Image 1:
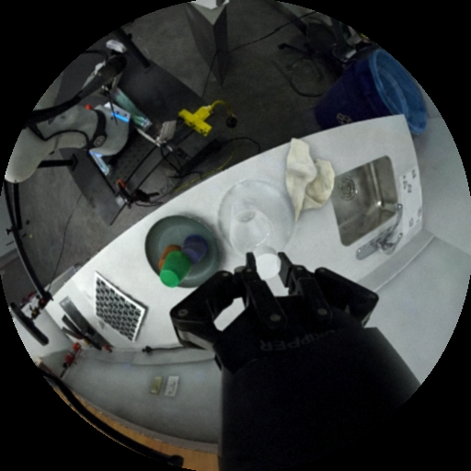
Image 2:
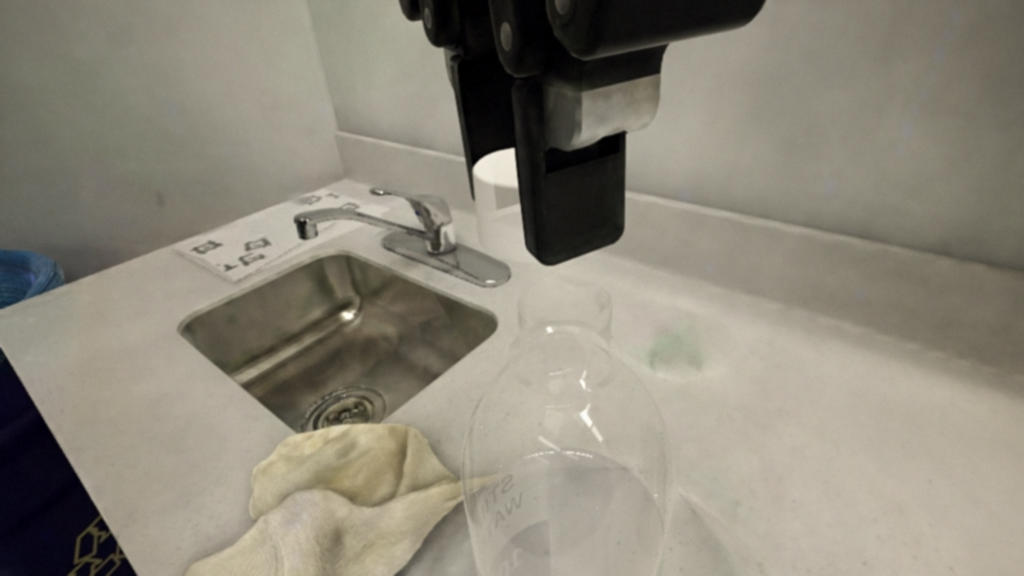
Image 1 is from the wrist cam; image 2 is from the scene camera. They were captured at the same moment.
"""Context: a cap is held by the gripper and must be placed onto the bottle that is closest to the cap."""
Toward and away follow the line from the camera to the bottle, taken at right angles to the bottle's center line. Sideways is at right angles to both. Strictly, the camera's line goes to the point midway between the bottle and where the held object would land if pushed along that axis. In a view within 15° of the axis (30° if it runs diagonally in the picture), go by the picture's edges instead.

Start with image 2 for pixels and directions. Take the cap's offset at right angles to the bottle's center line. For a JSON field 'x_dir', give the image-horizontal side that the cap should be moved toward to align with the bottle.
right
